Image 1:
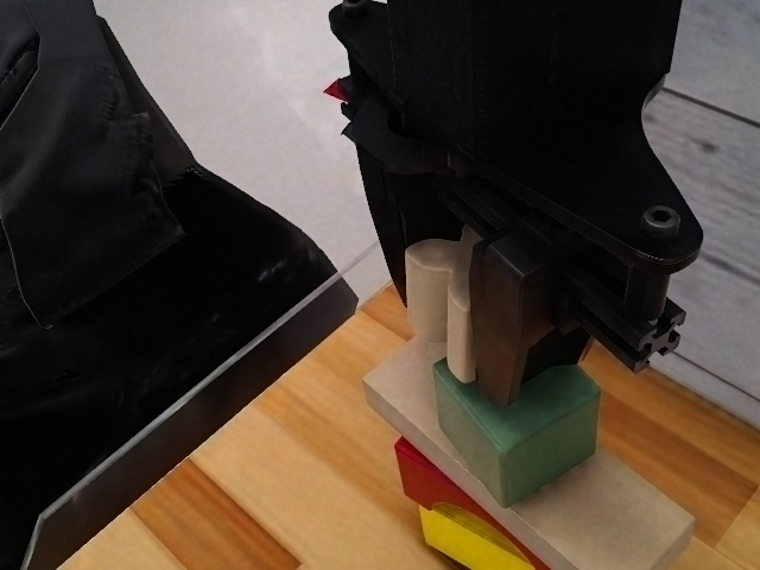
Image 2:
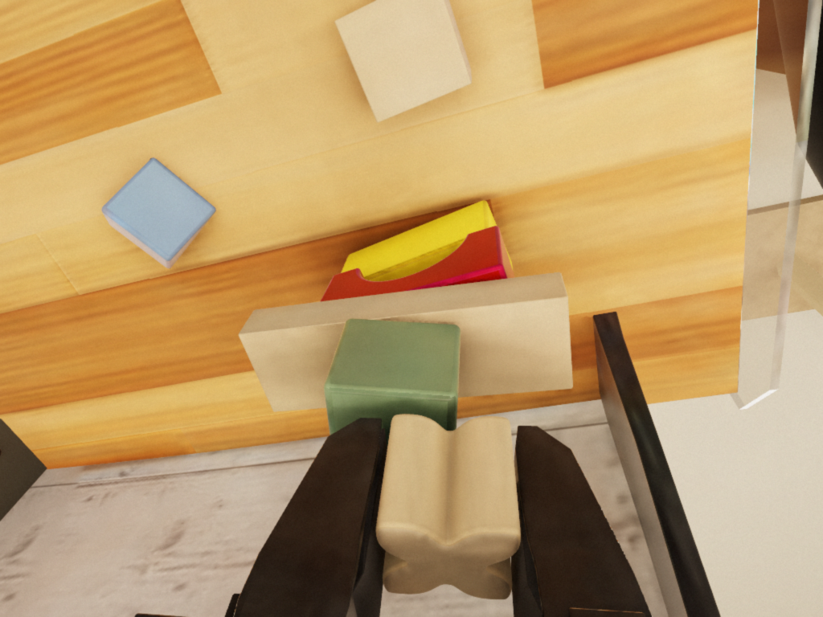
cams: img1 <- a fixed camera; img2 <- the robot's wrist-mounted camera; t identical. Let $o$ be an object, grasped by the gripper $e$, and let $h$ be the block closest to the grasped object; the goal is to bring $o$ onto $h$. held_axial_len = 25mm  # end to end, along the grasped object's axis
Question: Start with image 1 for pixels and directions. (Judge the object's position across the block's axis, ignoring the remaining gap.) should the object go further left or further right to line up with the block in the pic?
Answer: further right
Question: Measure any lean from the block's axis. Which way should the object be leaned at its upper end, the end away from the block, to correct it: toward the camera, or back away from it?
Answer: Toward the camera
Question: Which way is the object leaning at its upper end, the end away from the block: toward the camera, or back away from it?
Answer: Back away from it
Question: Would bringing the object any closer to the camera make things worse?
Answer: No
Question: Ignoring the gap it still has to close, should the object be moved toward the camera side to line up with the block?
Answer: Yes
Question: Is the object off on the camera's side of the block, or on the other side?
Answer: the other side
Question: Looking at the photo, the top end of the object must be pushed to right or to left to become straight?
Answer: left
